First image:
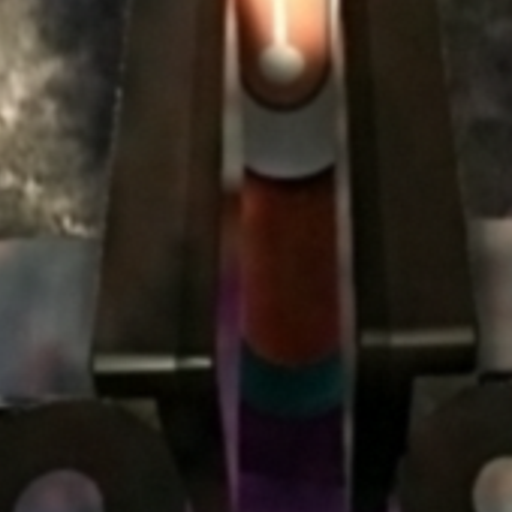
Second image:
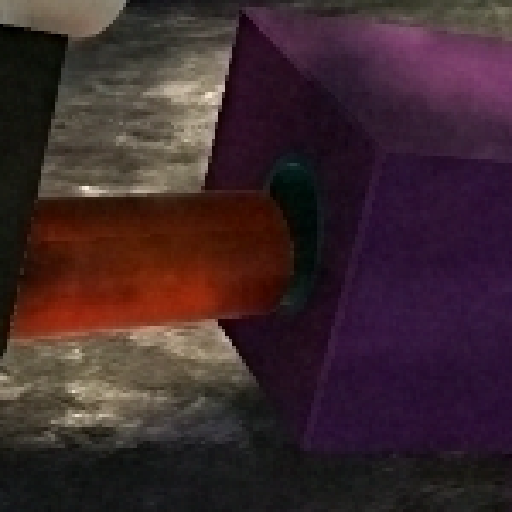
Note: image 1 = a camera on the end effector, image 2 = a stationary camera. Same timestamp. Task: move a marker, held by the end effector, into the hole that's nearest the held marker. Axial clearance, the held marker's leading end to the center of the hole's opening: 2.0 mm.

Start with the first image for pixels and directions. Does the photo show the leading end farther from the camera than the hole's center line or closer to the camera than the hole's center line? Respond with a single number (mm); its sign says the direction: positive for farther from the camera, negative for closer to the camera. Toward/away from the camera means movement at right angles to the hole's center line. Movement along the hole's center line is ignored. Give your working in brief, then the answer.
The first image: leading end at [294, 319], hole at [288, 349]
The second image: leading end at [260, 251], hole at [288, 234]
Let g be the gap along the axis, d the offset away from the first image's camera, and s the offset to the right in the first image
s ≈ -0.2 mm
In the first image it looks 2.6 mm out along the axis: 0.56 g + 0.83 d = 2.6
In the second image it looks 2.2 mm out along the axis: 0.92 g + 0.22 d + 0.33 s = 2.2
Solving: g = 2.0 mm, d = 1.8 mm
Answer: 1.8
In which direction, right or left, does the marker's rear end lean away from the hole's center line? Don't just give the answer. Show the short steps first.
Leading end at [294, 319]
30 mm back along its center line: [286, 76]
If it were straight, that would be at [355, 93]
The difference has a component of 71.9 px left
At about 12.69 px/mm, that's 71.9 / 12.69 = 5.7 mm
Its rear end leans asin(5.7 / 30) = 11° that way, so its leading end points right
Answer: Left
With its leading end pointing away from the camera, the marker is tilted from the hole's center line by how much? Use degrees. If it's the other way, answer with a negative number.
0
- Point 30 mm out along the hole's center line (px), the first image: [348, 127]
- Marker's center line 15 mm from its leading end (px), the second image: [92, 264]
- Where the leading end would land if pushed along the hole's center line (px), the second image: [283, 253]
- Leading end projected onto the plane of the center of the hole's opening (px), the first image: [291, 332]
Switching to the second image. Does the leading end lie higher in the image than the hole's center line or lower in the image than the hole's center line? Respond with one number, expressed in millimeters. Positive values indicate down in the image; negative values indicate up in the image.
1.6
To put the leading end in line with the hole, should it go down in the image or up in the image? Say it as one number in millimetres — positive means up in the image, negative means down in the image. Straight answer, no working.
1.6
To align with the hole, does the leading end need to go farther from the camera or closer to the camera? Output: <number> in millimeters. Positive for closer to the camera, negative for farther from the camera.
0.9
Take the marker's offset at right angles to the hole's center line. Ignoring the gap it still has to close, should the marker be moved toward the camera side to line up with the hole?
Yes
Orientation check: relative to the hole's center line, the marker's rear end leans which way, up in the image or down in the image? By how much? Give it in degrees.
6° down
